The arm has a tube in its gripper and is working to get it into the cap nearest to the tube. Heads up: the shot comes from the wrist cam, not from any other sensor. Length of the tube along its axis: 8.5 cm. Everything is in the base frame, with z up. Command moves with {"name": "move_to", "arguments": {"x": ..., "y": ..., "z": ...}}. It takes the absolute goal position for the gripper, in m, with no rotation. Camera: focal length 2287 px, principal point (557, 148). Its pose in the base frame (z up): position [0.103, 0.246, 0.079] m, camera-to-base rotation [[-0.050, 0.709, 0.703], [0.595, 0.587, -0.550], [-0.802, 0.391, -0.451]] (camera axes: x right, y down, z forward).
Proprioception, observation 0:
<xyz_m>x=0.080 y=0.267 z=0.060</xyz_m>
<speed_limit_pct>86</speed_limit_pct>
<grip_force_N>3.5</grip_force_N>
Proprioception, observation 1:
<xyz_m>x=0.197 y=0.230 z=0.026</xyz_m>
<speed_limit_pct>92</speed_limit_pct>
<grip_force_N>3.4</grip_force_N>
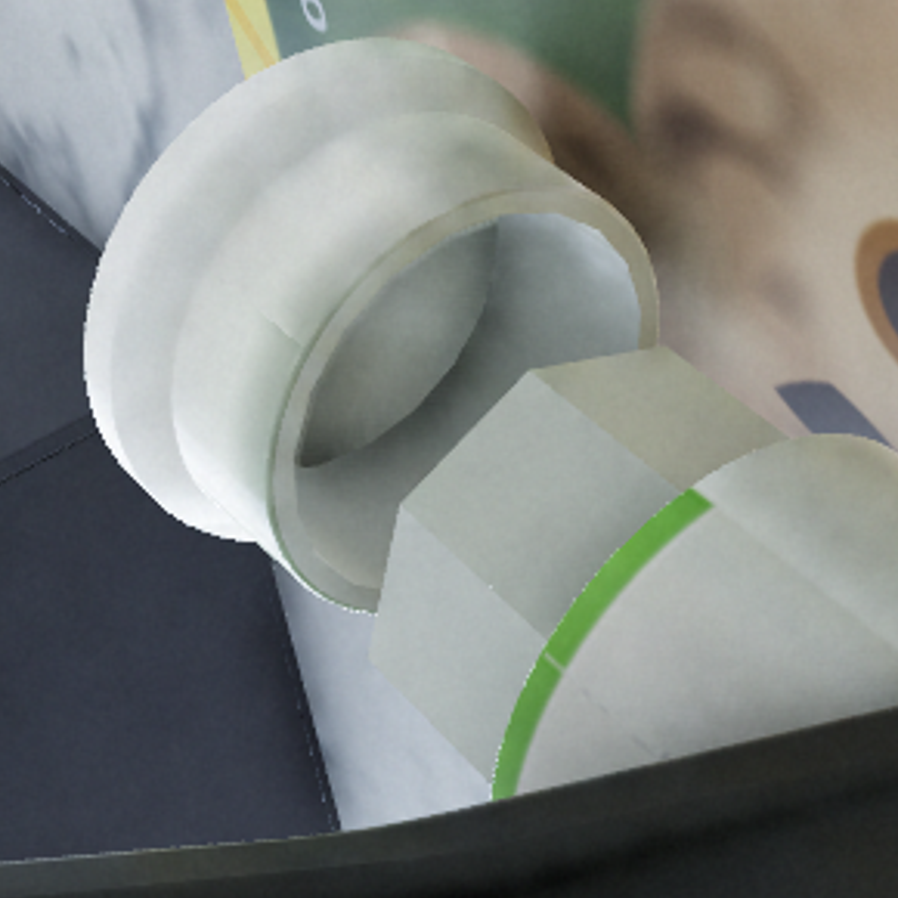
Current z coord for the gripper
0.026
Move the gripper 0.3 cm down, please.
{"name": "move_to", "arguments": {"x": 0.197, "y": 0.230, "z": 0.023}}
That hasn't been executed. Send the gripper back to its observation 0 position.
{"name": "move_to", "arguments": {"x": 0.080, "y": 0.267, "z": 0.060}}
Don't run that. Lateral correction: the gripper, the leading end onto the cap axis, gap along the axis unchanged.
{"name": "move_to", "arguments": {"x": 0.200, "y": 0.230, "z": 0.021}}
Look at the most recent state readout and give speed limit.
92%
